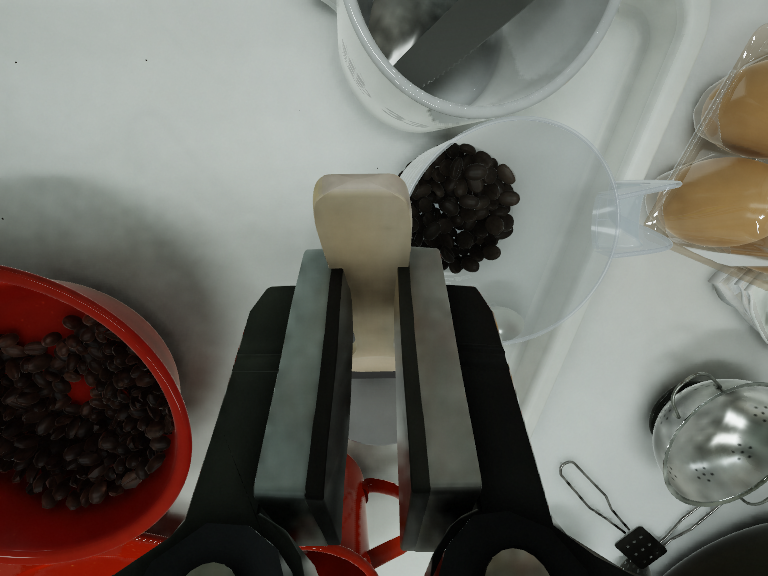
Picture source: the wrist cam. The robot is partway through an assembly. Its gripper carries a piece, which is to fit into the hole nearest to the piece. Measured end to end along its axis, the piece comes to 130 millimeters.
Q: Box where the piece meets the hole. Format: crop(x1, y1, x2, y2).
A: crop(190, 200, 560, 570)
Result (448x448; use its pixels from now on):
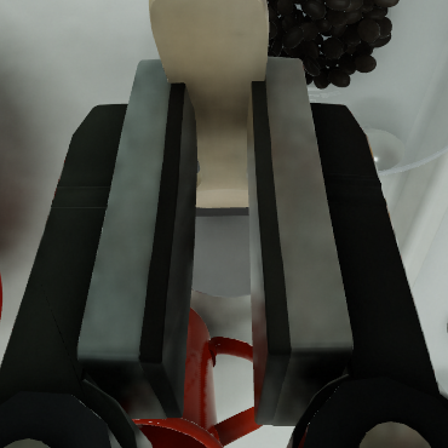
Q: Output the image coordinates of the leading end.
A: (227, 204)
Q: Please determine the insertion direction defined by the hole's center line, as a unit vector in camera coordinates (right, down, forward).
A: [0.04, 0.05, 1.00]
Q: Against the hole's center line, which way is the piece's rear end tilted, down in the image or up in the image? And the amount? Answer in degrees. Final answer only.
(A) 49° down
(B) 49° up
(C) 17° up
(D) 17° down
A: C
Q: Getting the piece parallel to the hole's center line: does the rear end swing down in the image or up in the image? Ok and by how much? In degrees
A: down, 17°
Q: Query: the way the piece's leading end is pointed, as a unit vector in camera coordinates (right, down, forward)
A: [0.00, 0.34, 0.94]
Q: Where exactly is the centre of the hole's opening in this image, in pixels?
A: (226, 202)
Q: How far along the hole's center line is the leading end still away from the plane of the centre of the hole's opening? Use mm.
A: Unclear from nearly end-on: probably 0 to 7 mm. A side view would help.
